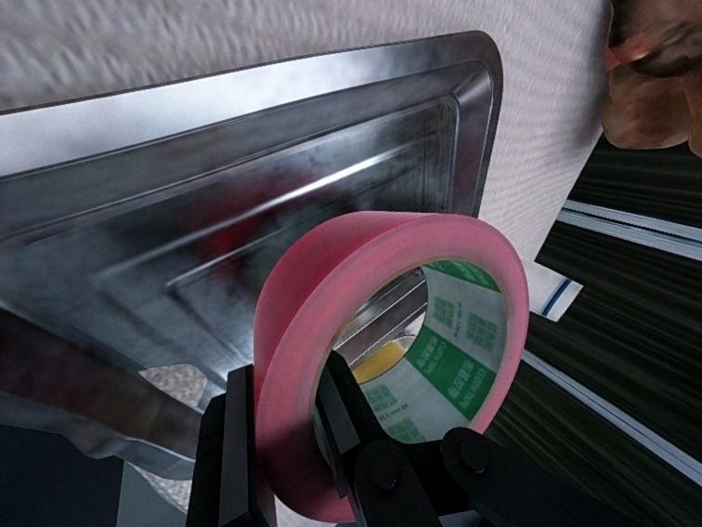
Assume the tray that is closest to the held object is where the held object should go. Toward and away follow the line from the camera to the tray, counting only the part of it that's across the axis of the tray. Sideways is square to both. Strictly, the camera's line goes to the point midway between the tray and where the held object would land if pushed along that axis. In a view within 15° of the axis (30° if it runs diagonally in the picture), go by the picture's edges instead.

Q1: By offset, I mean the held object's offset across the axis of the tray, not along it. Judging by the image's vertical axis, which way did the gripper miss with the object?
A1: Down
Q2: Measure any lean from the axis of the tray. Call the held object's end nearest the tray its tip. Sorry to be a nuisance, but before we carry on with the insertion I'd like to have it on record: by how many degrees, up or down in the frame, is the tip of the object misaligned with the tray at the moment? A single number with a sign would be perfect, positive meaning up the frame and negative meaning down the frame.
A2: -2°
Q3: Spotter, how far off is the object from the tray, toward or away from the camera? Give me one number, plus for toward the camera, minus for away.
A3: +2 mm
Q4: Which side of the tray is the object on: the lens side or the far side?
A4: the lens side
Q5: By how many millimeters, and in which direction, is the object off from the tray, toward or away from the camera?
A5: 2 mm toward the camera
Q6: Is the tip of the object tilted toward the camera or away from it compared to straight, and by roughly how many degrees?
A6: Away from the camera, 20°
